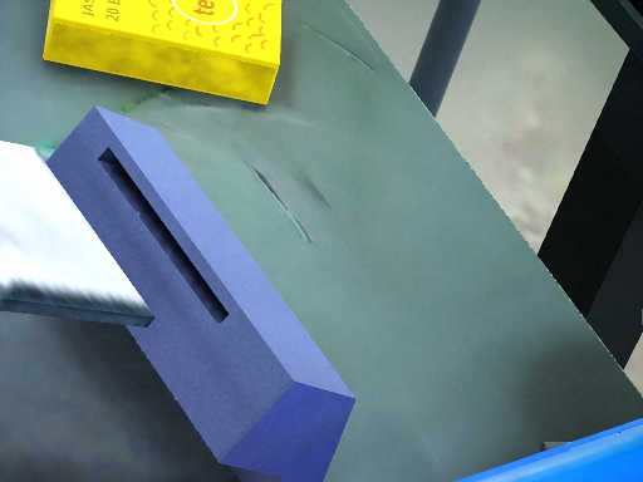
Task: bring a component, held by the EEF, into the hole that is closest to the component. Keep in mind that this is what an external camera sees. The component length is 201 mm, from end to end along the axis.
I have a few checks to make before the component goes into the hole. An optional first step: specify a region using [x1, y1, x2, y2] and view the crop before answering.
[0, 40, 360, 400]
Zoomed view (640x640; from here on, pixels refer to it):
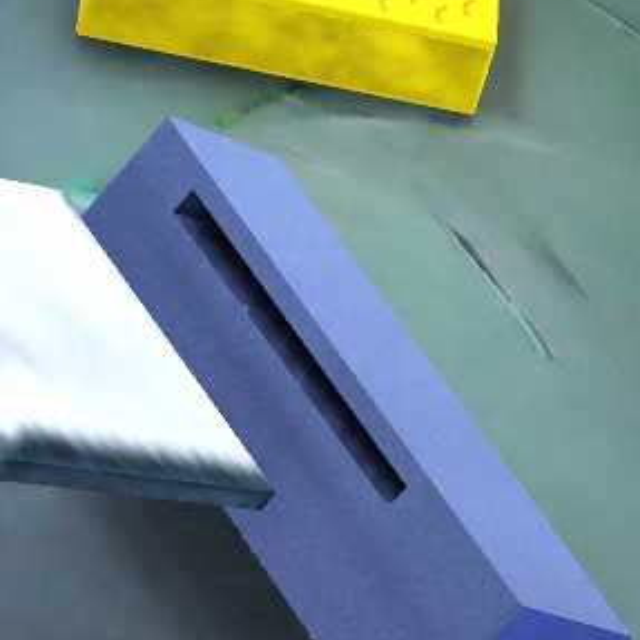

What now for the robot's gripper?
Swing the component's rear end 7° up in the image and 2° toward the camera, pivoting on its leading end. Move the component 7.7 mm up in the image and 11.5 mm toward the camera. Then push it straight in.

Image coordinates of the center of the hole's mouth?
(286, 345)

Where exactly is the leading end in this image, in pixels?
(157, 348)

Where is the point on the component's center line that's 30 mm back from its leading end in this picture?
(37, 329)

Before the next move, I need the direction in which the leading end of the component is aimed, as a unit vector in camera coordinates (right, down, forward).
[0.61, 0.11, 0.78]

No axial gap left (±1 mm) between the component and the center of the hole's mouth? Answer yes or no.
No

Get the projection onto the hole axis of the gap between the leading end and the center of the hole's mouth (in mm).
19.6 mm

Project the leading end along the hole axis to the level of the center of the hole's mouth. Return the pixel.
(226, 370)

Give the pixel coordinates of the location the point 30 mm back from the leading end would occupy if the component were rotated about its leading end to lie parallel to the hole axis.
(47, 311)

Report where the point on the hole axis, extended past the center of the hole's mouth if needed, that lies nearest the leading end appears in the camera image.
(218, 322)

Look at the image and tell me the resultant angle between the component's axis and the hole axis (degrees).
7°
